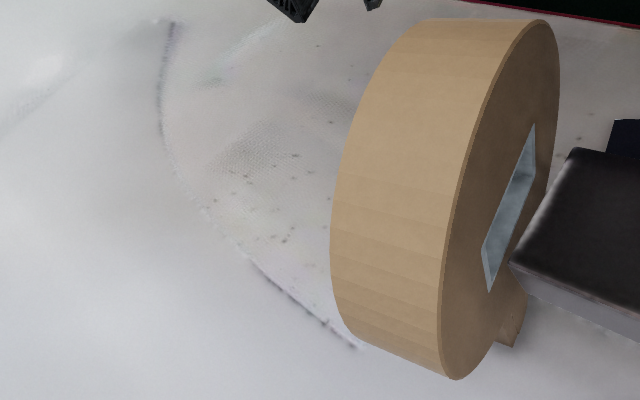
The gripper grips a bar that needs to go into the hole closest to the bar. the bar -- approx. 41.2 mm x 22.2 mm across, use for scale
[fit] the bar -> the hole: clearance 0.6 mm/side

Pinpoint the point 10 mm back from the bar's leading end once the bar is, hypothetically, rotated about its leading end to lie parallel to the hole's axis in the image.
[584, 228]

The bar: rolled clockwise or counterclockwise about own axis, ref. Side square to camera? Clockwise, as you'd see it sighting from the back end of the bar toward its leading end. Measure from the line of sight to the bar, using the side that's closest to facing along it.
clockwise

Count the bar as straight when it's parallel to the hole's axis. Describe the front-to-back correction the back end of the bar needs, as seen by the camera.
Leaning away from the camera

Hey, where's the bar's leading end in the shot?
[547, 220]

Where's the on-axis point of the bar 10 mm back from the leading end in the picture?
[581, 231]

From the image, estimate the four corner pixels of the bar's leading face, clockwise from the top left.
[572, 143], [585, 183], [523, 292], [503, 263]

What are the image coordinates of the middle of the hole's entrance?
[511, 207]

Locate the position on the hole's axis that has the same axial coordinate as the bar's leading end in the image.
[549, 215]

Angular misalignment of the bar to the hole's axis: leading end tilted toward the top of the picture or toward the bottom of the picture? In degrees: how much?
up, 5.6°

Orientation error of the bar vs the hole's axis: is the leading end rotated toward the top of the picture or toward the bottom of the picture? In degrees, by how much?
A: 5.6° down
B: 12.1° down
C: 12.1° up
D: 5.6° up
D

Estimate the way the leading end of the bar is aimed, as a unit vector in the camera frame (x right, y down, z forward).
[-0.64, -0.29, 0.71]

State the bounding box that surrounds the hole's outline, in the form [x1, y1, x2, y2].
[485, 132, 532, 282]

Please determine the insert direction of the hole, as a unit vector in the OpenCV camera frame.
[-0.81, -0.22, 0.55]

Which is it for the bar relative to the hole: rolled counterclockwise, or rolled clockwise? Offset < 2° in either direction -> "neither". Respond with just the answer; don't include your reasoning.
counterclockwise

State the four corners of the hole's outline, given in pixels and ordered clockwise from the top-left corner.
[531, 132], [532, 179], [491, 282], [485, 243]

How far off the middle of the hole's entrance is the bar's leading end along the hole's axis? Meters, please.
0.011 m
